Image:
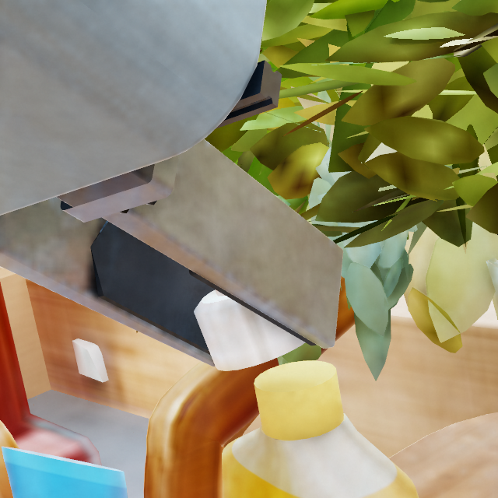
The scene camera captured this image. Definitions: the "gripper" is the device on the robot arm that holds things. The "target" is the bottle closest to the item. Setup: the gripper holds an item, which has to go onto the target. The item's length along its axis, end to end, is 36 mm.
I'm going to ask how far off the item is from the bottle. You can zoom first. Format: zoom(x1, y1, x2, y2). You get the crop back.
zoom(120, 240, 360, 480)
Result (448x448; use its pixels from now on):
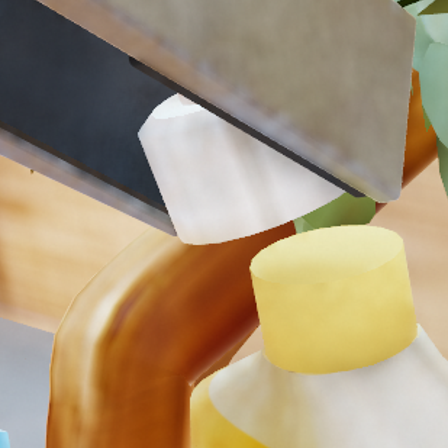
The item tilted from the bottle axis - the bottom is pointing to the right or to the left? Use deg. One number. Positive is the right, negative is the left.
11
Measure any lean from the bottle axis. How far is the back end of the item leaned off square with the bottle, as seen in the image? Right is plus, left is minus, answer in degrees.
-11°
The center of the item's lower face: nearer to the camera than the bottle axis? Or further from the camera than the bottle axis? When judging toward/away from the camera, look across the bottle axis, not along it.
nearer
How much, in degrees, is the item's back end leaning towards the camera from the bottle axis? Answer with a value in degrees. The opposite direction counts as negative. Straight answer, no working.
-4
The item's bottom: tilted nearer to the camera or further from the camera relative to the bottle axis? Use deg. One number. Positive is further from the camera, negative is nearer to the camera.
-4
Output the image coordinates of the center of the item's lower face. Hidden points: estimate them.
(273, 200)
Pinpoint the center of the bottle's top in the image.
(326, 253)
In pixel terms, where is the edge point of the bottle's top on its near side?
(332, 281)
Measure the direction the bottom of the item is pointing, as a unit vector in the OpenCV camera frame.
[0.36, 0.92, 0.15]
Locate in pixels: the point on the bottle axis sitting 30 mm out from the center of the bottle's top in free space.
(294, 76)
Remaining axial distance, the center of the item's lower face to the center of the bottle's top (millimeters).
15.6 mm
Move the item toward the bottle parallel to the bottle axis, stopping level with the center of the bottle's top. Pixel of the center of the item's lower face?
(291, 295)
